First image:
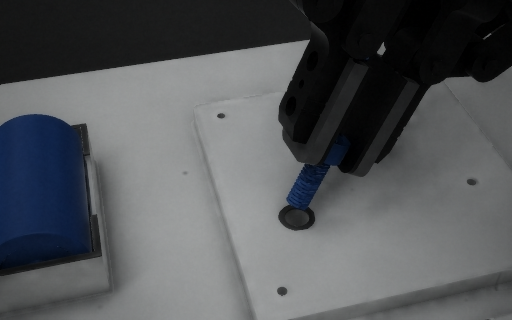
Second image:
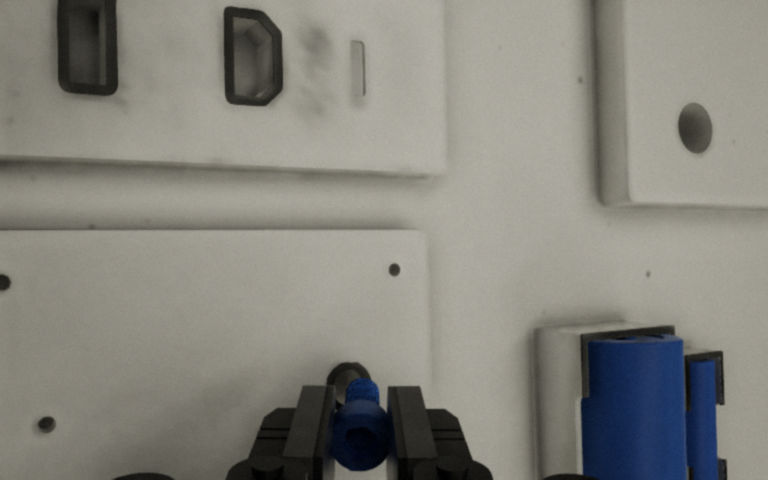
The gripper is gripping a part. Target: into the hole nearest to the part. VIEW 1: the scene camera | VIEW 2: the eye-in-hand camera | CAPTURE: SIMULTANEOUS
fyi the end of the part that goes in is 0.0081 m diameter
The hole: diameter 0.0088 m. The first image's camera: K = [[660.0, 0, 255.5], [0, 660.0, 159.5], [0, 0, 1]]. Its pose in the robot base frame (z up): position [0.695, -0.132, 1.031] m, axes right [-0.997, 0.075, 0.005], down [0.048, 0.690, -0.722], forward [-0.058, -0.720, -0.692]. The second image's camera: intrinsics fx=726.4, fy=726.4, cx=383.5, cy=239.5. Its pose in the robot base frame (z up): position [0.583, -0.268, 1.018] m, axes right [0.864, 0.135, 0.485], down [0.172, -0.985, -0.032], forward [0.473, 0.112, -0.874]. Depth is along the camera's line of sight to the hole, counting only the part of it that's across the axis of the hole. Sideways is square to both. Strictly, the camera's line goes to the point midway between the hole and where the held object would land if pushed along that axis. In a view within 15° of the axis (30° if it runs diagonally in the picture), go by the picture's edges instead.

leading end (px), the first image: (296, 203)
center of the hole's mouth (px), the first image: (296, 216)
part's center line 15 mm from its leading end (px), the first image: (315, 168)
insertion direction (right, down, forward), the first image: [-0.01, 0.72, 0.69]
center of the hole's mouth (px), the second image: (349, 387)
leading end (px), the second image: (362, 393)
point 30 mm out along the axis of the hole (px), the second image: (411, 407)
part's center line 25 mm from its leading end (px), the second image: (362, 435)
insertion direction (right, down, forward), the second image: [-0.49, 0.03, 0.87]
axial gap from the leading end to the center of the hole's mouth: 6 mm
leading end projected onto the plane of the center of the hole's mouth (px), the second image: (350, 389)
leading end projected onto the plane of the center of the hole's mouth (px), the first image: (295, 216)
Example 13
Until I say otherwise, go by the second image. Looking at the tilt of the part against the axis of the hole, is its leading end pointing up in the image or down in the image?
up
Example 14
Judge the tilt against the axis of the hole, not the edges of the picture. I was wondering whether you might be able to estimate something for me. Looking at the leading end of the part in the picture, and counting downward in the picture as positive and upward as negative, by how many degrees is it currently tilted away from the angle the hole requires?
-19°
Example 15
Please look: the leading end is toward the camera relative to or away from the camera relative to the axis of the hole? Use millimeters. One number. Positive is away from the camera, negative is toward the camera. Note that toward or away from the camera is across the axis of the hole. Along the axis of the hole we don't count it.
1
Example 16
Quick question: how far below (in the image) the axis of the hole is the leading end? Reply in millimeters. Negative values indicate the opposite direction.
0
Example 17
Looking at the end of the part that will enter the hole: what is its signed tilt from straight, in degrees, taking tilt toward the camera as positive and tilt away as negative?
-22°
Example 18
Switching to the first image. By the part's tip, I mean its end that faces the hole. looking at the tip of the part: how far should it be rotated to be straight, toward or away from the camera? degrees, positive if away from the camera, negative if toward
+20°
